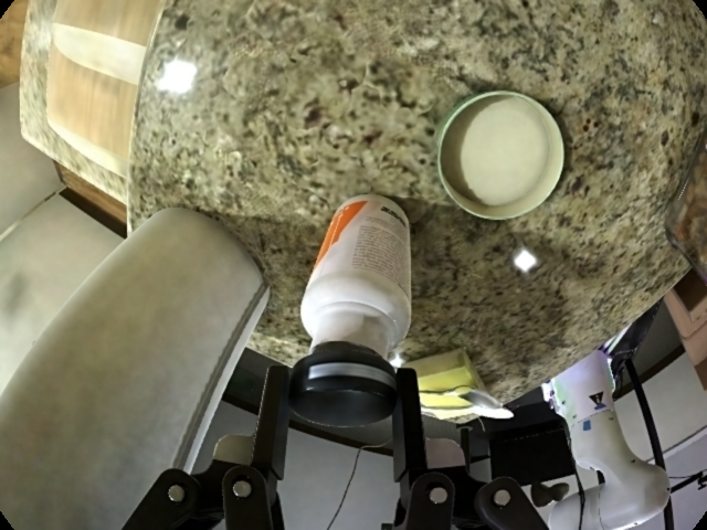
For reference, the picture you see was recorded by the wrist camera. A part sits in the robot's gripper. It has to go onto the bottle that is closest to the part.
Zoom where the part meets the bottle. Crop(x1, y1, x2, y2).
crop(270, 300, 410, 440)
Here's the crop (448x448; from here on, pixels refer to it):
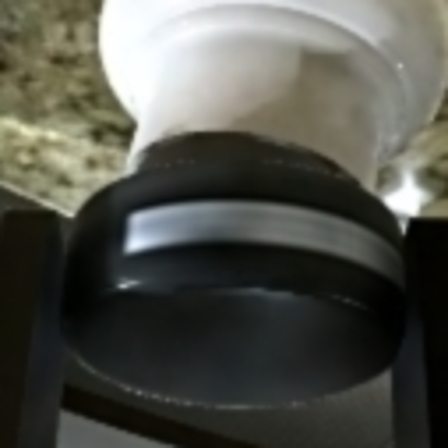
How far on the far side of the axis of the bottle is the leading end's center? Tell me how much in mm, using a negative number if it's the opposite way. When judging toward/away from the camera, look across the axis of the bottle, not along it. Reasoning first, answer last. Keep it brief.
Leading end at (236, 248), bottle at (246, 206)
Gap along the axis ≈ 6.4 mm
Pushed straight on, it lands at (244, 204)
Its miss has a component of 1.1 px towards the camera
Scale that way ≈ 4.1 px/mm
Offset = 1.1 / 4.1 = 0.3 mm
=> -0.3
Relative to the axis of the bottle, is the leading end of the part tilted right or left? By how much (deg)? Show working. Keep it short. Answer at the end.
Leading end at (236, 248)
10 mm back along its center line: (235, 322)
If it were straight, that would be at (223, 321)
The difference has a component of 12.1 px right
At about 8.7 px/mm, that's 12.1 / 8.7 = 1.4 mm
Its rear end leans asin(1.4 / 10) = 8° that way, so its leading end points left
=> 8° left
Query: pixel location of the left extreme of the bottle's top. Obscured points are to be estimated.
(121, 181)
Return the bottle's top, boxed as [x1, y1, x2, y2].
[123, 131, 372, 266]
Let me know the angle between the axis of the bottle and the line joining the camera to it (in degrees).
59
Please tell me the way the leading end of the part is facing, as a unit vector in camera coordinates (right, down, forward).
[0.00, -0.64, 0.77]
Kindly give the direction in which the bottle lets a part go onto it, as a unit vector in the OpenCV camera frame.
[0.14, -0.63, 0.77]
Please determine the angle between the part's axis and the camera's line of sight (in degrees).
61
